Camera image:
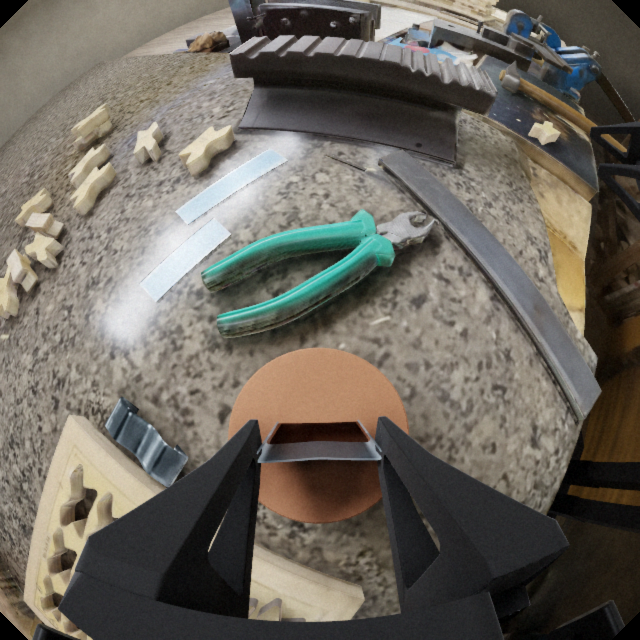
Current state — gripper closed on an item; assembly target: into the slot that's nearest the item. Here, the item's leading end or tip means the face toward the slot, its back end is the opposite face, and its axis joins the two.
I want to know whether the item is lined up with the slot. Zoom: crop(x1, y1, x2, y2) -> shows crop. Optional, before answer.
crop(230, 310, 420, 500)
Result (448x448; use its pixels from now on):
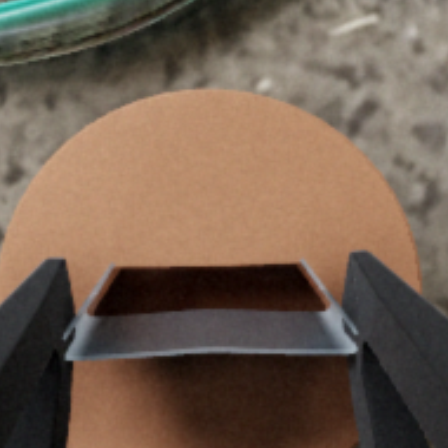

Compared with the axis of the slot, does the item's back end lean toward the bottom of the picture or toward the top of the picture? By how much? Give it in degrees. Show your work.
Leading end at [208, 291]
20 mm back along its center line: [209, 322]
If it were straight, that would be at [206, 296]
The difference has a component of 25.4 px toward the bottom of the picture
At about 6.32 px/mm, that's 25.4 / 6.32 = 4.0 mm
Its back end leans asin(4.0 / 20) = 12° that way, so its leading end points toward the top of the picture
Answer: down, 12 degrees

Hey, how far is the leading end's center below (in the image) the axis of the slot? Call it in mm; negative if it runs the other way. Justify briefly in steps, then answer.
Leading end at [208, 291], slot at [208, 299]
Gap along the axis ≈ 3.1 mm
Pushed straight in, it lands at [208, 290]
Its miss has a component of 9.3 px toward the top of the picture
Scale that way ≈ 5.25 px/mm
Offset = 9.3 / 5.25 = 1.8 mm
Answer: -1.8

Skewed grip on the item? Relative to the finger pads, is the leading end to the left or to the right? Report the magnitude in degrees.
0 degrees

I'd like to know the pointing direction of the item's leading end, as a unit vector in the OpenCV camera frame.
[-0.02, 0.13, 0.99]

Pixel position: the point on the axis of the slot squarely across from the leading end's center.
[208, 300]
